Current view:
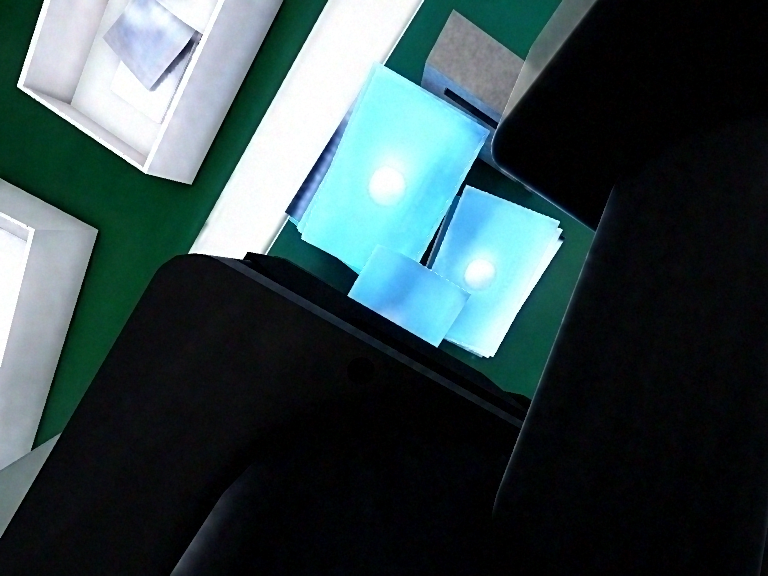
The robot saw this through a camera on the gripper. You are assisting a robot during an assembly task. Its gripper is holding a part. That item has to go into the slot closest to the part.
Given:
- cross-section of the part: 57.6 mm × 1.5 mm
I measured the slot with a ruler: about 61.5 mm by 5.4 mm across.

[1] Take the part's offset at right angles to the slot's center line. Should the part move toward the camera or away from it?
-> toward
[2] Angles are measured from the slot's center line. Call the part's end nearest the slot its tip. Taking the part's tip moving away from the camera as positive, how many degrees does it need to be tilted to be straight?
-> -5°
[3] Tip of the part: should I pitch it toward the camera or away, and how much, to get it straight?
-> Toward, 5°
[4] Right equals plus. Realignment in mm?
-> -5.7 mm
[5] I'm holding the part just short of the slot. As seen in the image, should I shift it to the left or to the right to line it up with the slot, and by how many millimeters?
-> To the left, 5.7 mm
